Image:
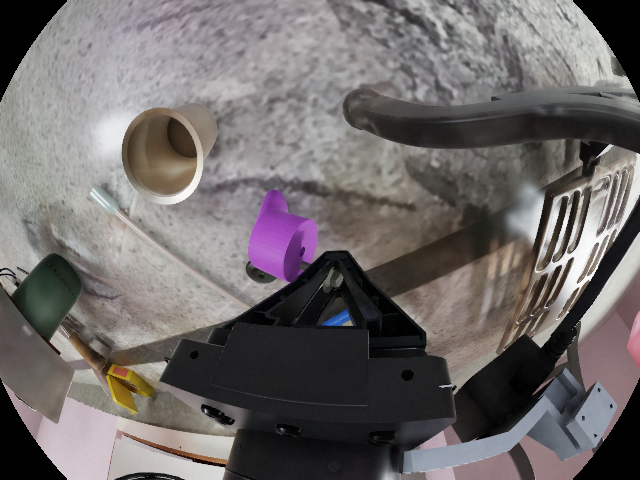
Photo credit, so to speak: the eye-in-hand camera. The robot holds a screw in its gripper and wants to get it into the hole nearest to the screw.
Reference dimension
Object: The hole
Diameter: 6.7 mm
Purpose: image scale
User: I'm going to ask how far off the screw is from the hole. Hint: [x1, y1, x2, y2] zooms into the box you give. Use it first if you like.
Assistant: [270, 210, 370, 310]
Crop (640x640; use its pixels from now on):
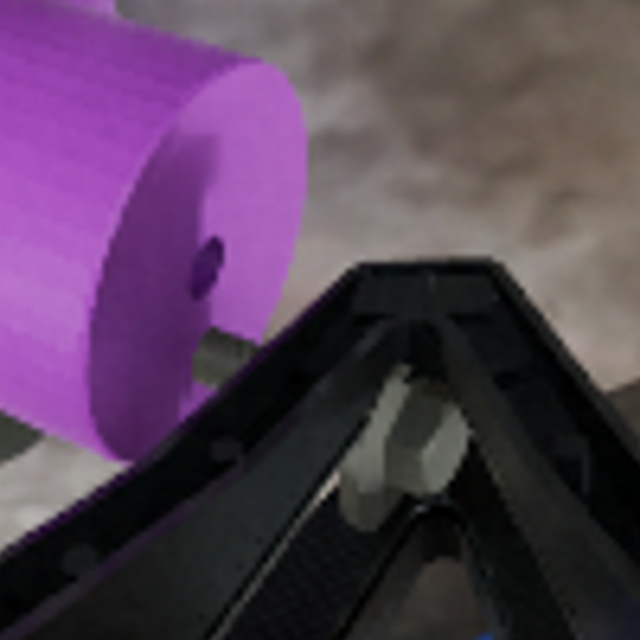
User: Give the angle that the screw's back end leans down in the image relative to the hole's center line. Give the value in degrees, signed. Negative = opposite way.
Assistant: -0.3
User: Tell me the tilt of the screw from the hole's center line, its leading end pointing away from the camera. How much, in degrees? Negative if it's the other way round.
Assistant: 5.0
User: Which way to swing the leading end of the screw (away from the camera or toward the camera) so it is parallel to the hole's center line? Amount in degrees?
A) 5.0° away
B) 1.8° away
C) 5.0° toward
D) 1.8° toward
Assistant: C
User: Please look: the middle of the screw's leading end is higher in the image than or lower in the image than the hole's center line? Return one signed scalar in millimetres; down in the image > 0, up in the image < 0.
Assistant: 7.8
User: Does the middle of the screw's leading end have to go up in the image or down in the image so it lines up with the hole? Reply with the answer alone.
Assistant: Up
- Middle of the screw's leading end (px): (201, 352)
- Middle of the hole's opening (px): (206, 268)
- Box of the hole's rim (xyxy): [188, 235, 224, 300]
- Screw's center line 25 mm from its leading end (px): (431, 440)
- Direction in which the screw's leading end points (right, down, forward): [-0.85, -0.27, 0.45]
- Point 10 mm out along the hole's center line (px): (297, 301)
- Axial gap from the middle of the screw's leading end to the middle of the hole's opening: 2.8 mm
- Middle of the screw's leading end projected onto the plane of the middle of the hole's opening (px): (176, 342)
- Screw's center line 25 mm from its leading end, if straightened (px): (438, 443)
